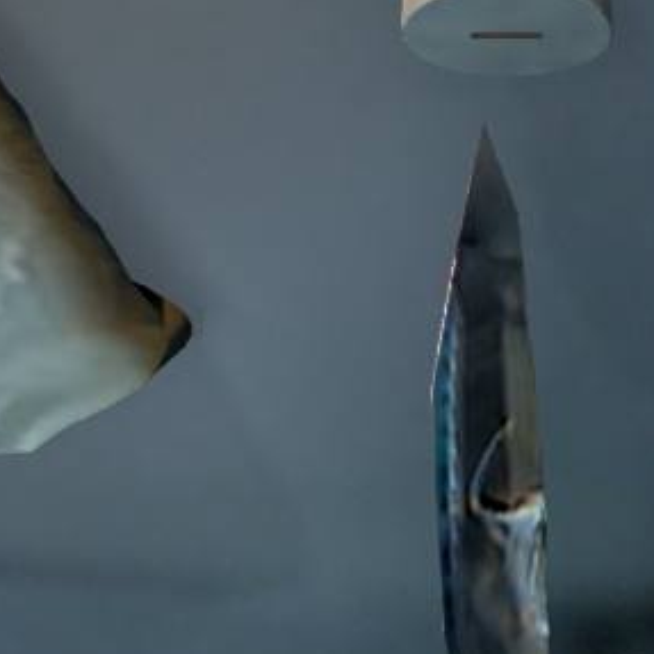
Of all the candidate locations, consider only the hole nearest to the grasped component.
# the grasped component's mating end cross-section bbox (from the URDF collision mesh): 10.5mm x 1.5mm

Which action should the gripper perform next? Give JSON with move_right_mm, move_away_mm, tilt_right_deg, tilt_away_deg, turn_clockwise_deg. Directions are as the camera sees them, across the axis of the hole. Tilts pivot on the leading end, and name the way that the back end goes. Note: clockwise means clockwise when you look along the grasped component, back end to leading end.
{"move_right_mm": 3.7, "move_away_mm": -2.2, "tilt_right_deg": -3, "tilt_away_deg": -4, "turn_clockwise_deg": -13}
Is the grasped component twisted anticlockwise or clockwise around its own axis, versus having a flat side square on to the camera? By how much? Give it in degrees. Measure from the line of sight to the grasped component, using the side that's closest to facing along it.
Clockwise, 12°
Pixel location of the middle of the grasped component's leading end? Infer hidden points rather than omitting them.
(482, 120)
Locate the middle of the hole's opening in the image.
(507, 35)
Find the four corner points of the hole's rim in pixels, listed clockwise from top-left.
(470, 32), (544, 33), (543, 39), (471, 38)
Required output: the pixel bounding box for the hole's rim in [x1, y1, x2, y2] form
[470, 32, 544, 39]
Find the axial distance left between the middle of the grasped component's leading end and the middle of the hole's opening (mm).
16.1 mm
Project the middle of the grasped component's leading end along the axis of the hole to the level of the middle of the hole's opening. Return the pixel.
(483, 41)
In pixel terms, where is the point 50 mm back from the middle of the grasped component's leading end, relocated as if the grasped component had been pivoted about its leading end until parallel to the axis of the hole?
(482, 416)
